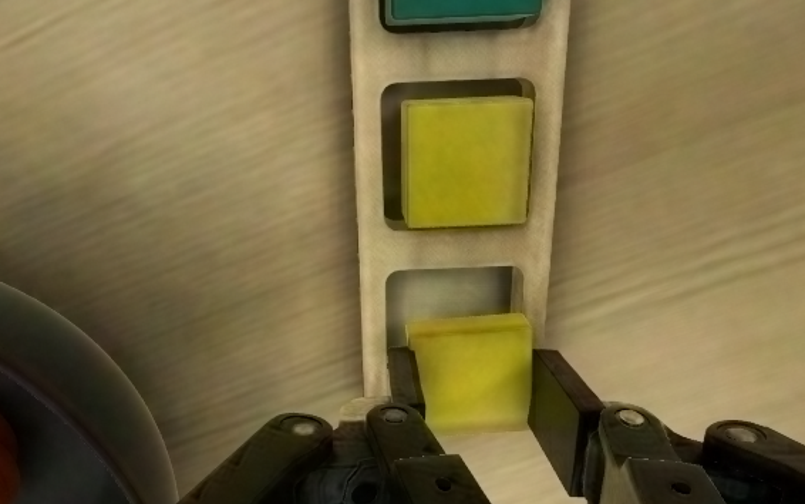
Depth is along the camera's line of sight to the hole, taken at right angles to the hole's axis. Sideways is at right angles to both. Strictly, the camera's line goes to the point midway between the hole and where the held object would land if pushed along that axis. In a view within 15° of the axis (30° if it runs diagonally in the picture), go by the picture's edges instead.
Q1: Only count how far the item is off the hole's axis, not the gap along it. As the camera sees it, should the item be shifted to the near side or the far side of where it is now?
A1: the near side
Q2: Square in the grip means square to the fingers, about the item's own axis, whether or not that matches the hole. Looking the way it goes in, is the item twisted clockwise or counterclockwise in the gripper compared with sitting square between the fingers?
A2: It's twisted counterclockwise in the gripper.
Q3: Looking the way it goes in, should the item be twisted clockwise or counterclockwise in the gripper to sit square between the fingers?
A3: It should be twisted clockwise in the gripper.
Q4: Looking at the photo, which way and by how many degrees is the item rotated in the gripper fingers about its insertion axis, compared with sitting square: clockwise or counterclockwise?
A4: counterclockwise, 6°
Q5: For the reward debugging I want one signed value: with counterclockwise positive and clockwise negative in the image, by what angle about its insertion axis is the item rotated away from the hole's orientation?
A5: 3°
